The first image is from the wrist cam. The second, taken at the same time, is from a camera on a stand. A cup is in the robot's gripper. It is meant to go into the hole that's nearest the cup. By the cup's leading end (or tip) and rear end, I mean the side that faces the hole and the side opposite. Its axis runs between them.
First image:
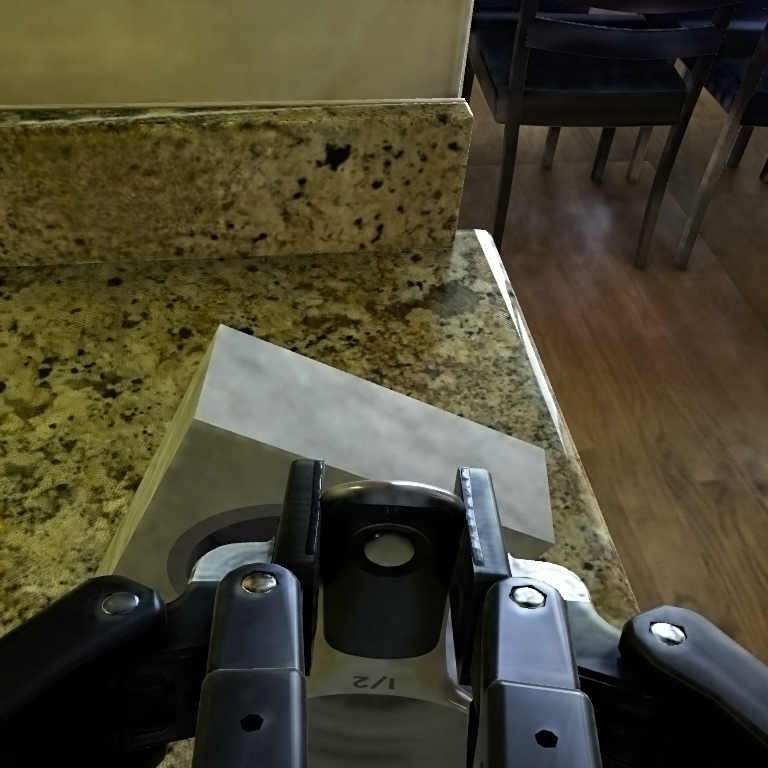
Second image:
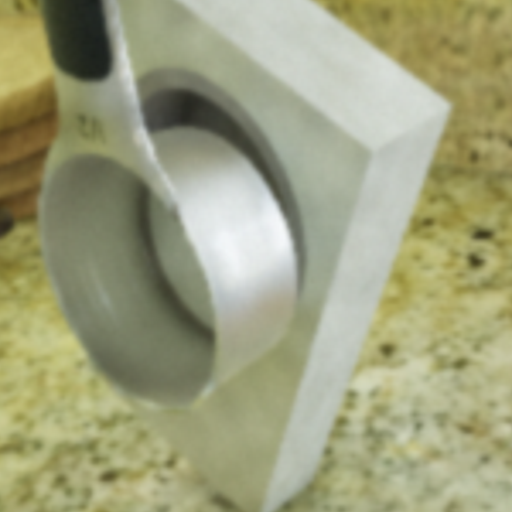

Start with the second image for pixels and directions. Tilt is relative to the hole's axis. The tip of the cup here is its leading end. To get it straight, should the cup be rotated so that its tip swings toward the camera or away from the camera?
Toward the camera

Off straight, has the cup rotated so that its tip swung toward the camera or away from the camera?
Away from the camera

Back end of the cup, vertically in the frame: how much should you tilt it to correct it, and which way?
4°, down

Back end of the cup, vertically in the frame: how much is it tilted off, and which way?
4°, up

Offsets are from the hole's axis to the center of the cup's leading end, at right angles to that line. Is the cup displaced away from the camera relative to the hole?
No

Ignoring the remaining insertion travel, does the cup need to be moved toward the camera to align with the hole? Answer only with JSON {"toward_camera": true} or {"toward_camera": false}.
{"toward_camera": false}

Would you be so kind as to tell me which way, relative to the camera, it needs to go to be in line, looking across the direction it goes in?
Away from the camera

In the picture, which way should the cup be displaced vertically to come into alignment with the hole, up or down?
Up

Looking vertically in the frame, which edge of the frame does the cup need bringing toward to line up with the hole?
The top edge

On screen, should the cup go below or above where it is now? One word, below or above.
above
